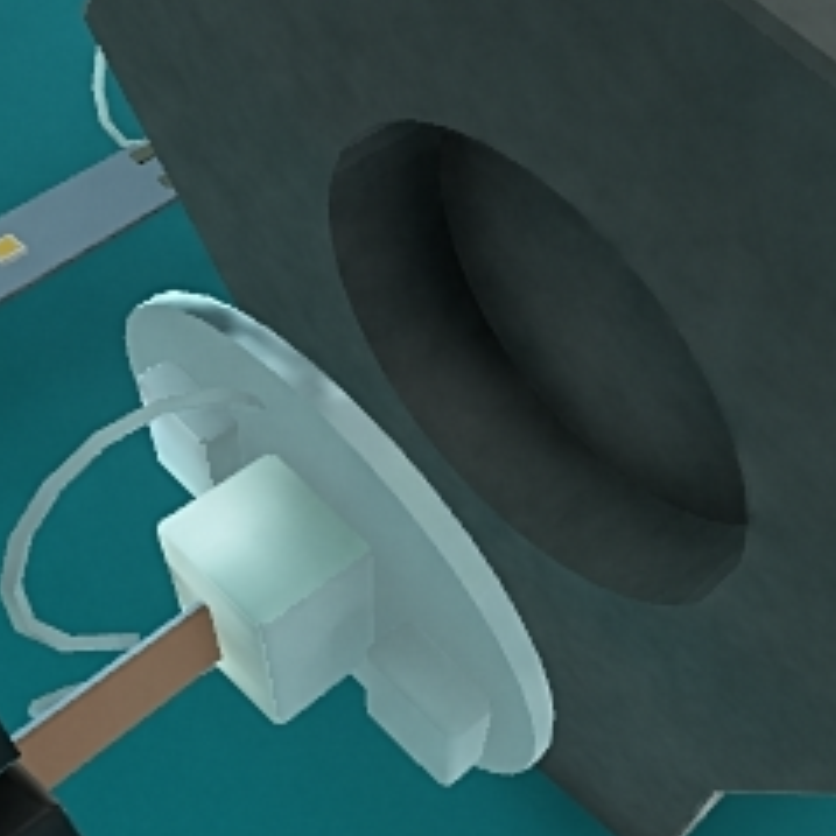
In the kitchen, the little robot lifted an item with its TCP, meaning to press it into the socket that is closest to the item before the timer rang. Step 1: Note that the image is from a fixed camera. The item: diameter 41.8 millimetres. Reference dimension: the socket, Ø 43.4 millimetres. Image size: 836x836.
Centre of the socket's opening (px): (530, 387)
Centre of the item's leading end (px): (354, 540)
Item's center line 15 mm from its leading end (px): (171, 671)
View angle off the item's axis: 74.4 degrees
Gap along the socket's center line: 17 mm
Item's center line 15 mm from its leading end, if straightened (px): (174, 672)
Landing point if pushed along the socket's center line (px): (522, 417)
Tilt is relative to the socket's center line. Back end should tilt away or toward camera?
toward
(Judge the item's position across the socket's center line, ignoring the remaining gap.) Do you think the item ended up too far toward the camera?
No
